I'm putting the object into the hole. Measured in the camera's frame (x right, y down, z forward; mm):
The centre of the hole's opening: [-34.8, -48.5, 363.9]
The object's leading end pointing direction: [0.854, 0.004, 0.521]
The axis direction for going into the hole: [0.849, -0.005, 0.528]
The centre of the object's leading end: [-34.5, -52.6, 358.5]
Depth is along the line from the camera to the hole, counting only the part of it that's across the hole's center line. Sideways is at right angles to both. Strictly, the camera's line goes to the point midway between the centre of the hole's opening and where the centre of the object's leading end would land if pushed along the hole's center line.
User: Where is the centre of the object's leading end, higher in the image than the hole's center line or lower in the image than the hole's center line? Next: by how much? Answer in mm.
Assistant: higher, 4.8 mm
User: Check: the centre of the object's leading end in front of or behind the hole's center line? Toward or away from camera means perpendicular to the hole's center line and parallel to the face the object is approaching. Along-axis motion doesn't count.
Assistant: in front
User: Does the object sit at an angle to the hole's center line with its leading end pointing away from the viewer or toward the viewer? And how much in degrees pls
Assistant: toward, 0.6°
